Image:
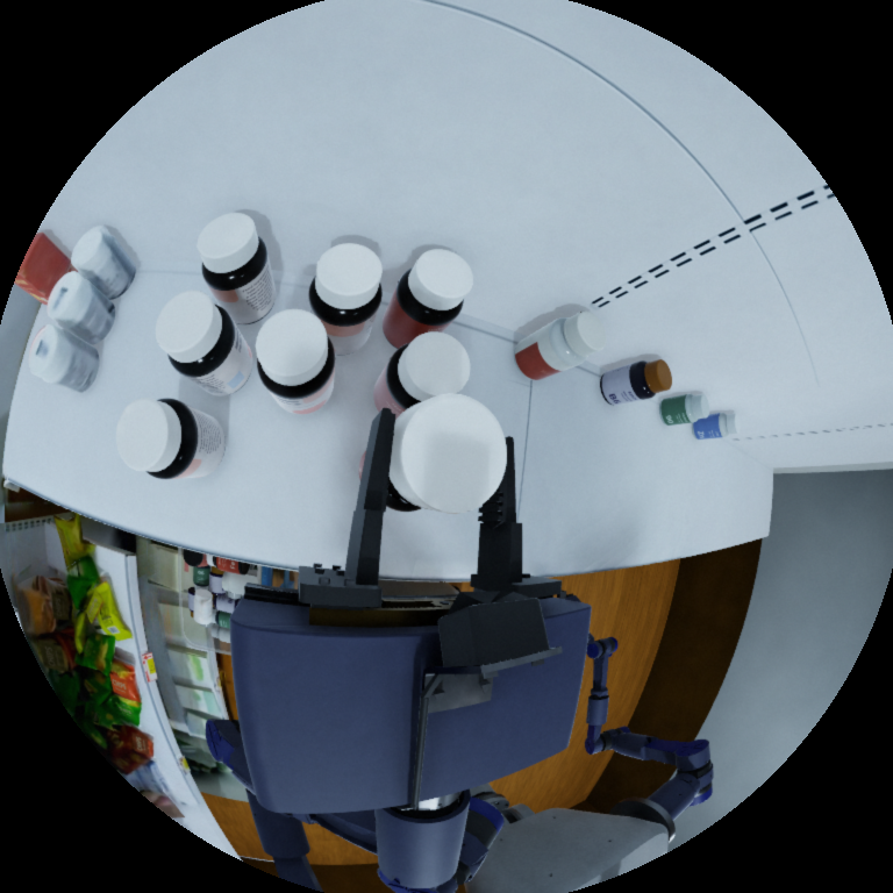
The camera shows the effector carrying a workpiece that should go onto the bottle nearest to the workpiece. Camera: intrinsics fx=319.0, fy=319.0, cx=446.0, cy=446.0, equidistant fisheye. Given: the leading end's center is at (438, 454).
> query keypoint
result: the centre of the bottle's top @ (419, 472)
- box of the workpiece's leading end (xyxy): [384, 400, 484, 509]
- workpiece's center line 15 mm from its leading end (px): (454, 453)
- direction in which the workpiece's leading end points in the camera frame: [-0.44, 0.06, 0.90]
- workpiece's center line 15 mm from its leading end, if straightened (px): (451, 453)
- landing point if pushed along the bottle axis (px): (404, 458)

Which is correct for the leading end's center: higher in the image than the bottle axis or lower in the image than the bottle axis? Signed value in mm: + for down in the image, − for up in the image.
-8.6

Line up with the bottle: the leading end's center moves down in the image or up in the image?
down

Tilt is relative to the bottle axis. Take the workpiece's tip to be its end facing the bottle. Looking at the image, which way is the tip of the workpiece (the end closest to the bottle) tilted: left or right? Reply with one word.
left
